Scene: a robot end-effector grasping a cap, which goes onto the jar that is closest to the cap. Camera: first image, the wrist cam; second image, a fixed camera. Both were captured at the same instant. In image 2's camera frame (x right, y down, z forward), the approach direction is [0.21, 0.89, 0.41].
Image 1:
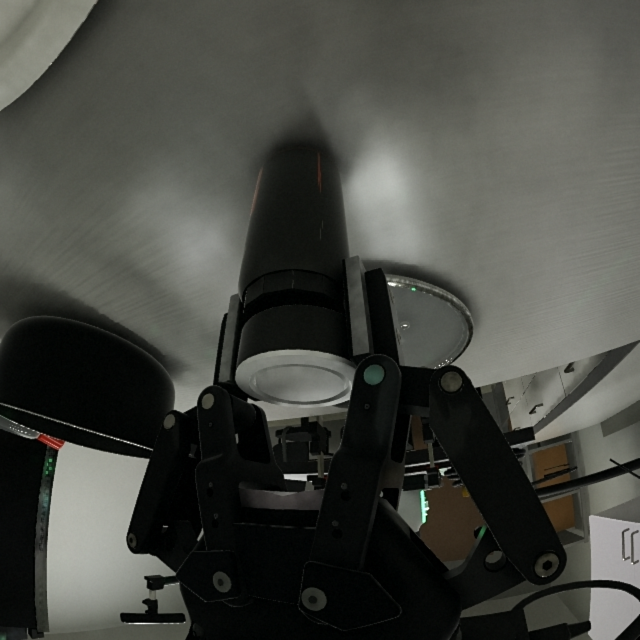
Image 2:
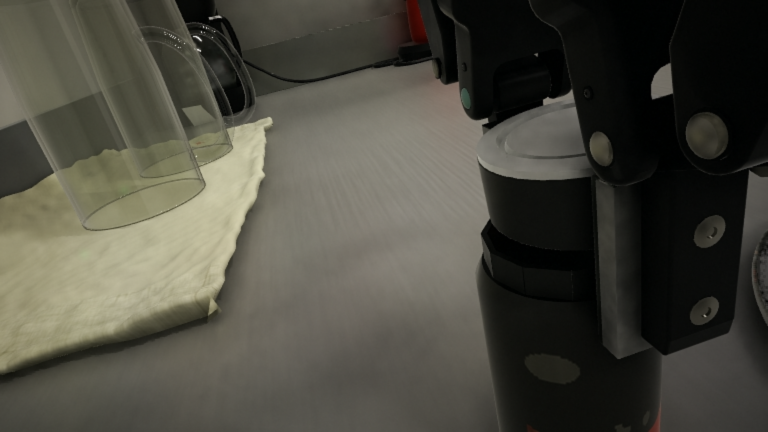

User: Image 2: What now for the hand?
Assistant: Swing the cap's back end 3° to the right and 2° away from the viewer, pivoting on its leading end. Move the cap 5 mm to the left and 3 mm toward the viewer. Then guide it straight on.

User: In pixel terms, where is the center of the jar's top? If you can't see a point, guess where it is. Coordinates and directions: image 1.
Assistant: (294, 320)

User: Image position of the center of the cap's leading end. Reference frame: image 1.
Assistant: (301, 341)

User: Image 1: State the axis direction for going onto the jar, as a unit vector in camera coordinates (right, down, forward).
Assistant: [-0.02, -0.86, 0.52]

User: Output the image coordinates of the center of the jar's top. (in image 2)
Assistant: (561, 226)

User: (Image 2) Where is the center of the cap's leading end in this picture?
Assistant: (583, 198)

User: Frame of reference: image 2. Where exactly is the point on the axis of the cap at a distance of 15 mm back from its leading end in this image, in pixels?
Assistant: (576, 135)

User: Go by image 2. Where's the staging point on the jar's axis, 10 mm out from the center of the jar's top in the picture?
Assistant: (559, 186)

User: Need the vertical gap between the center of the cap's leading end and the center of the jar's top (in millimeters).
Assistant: 5 mm

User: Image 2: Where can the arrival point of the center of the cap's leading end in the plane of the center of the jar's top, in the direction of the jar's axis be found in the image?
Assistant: (584, 220)

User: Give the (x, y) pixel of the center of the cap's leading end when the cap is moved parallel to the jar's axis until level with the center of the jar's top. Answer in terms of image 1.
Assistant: (302, 327)
